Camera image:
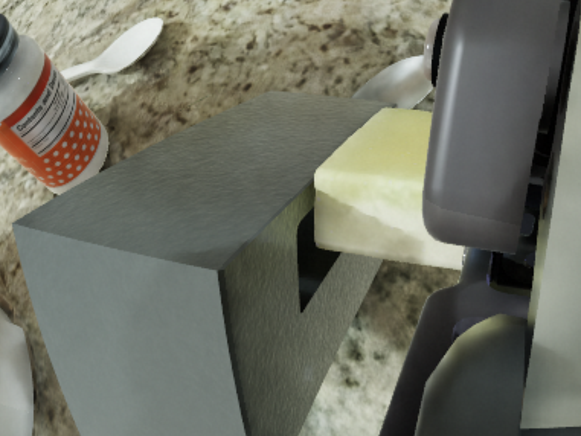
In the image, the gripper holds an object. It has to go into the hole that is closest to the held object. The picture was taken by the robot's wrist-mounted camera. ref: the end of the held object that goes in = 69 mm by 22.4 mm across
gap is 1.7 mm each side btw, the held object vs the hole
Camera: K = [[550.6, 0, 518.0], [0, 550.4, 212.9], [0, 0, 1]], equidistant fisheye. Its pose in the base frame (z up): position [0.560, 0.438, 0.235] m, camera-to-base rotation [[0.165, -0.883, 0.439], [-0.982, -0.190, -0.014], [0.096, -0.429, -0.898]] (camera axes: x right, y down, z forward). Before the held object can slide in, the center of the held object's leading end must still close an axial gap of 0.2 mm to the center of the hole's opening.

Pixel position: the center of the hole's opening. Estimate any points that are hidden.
(341,215)
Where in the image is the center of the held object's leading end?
(349,165)
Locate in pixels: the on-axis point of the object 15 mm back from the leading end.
(396,171)
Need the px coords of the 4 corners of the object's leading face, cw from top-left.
(309,169), (379,106), (376,163), (311,248)
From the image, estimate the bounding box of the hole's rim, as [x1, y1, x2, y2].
[296, 143, 373, 315]
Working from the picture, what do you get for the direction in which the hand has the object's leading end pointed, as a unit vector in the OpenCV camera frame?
[-0.99, -0.14, -0.04]
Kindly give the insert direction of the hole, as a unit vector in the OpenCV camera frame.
[-0.99, -0.14, -0.04]
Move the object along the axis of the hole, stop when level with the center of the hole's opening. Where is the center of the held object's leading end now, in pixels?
(348,165)
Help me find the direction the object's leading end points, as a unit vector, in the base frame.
[-0.06, 1.00, 0.00]
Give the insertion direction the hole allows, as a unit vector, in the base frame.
[-0.06, 1.00, 0.00]
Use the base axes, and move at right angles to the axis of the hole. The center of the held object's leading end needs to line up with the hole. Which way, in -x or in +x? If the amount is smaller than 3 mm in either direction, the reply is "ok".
-x
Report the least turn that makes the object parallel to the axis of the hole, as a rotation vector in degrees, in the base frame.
[0, 0, 0]
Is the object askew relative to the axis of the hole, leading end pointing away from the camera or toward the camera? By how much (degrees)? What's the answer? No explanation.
0 degrees
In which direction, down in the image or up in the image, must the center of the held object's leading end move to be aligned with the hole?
Down
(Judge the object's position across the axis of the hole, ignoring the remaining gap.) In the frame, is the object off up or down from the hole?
up
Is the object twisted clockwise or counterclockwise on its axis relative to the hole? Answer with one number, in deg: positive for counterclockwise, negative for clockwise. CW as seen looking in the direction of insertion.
2
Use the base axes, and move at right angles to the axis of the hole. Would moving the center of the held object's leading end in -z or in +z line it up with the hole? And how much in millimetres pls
-z, 6.0 mm
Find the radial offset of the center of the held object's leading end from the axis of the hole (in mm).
15.4 mm
